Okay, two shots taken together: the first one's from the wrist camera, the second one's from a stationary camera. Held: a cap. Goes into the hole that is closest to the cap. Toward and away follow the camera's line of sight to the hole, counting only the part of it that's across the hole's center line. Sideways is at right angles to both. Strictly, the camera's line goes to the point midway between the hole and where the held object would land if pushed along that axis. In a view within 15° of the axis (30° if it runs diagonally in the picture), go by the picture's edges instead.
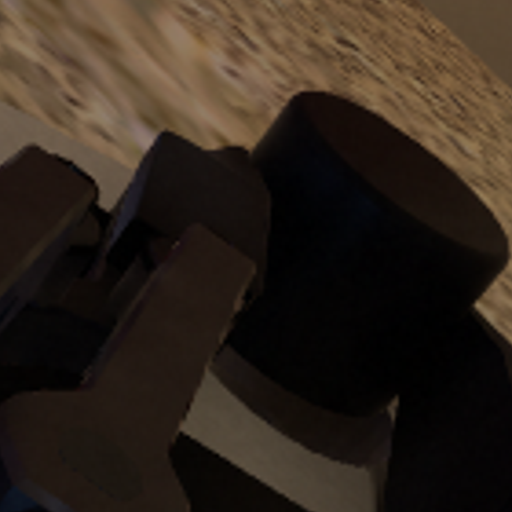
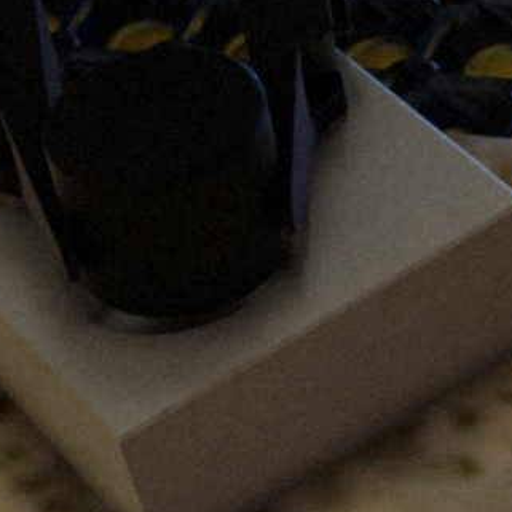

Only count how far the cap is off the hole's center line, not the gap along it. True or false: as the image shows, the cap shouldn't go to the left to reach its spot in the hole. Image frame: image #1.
True
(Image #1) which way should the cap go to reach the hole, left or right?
right
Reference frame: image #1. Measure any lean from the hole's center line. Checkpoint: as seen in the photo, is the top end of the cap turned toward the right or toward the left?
left
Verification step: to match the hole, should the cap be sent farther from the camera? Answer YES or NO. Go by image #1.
NO
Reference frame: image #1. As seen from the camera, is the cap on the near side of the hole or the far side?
far
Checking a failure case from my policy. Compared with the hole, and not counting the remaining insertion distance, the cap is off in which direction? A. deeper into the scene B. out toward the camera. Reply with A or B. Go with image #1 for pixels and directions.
A
